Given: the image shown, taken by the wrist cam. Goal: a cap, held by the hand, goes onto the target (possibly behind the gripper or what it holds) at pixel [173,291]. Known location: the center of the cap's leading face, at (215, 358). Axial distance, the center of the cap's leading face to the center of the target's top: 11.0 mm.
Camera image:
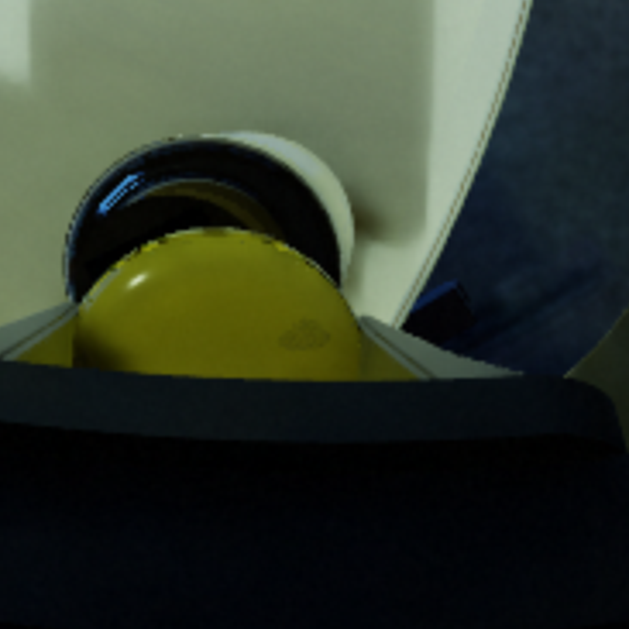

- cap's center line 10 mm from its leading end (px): (215, 373)
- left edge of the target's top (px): (72, 287)
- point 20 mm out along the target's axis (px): (146, 312)
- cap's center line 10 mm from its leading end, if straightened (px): (205, 373)
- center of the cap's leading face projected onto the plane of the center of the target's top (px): (226, 344)
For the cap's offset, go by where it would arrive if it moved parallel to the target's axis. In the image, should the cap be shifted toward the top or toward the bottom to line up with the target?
Toward the top
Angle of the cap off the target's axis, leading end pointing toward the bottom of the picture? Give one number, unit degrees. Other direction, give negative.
0
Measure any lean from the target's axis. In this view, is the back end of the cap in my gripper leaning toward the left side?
No
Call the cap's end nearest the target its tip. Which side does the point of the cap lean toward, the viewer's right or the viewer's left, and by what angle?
The viewer's left, 8°
